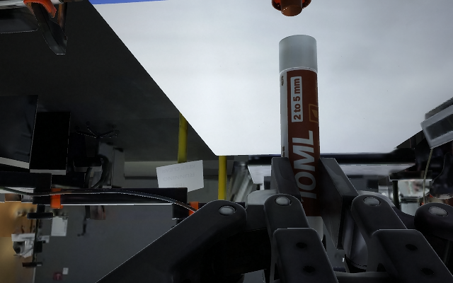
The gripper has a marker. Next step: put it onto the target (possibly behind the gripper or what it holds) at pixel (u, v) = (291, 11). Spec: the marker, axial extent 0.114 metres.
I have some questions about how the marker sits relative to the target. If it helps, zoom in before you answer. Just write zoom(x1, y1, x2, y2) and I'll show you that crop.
zoom(200, 0, 370, 170)
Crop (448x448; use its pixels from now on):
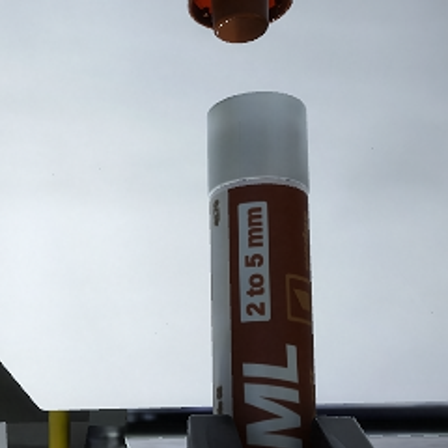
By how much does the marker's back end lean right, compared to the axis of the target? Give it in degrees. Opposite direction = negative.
-1
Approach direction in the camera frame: [0.00, -0.98, 0.21]
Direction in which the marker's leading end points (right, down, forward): [0.01, -0.98, 0.19]
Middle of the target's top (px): (241, 31)
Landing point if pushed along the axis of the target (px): (253, 40)
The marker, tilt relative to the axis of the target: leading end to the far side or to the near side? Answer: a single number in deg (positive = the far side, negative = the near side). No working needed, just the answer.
-1
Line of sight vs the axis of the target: 60°
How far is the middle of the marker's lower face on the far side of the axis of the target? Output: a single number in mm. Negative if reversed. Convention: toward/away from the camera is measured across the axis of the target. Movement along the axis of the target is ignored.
3.6
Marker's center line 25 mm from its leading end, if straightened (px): (261, 244)
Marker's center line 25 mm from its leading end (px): (259, 245)
